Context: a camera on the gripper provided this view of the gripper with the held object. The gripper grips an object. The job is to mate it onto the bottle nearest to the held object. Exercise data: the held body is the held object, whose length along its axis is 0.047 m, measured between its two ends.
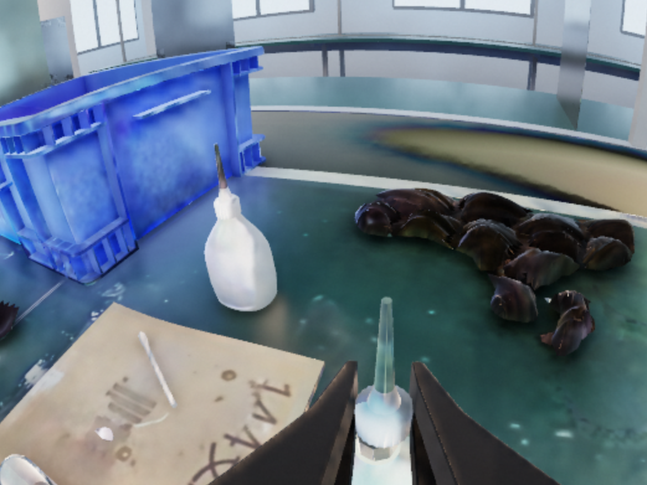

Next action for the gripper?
Shift the object 2 mm left. Then slide it straight on.
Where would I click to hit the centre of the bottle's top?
(376, 431)
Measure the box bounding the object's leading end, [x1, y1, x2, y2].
[354, 402, 411, 448]
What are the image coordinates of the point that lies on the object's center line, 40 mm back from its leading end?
(385, 323)
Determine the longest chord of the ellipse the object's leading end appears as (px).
57 px
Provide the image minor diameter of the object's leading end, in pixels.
46 px
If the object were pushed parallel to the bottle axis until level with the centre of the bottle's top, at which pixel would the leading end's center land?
(383, 430)
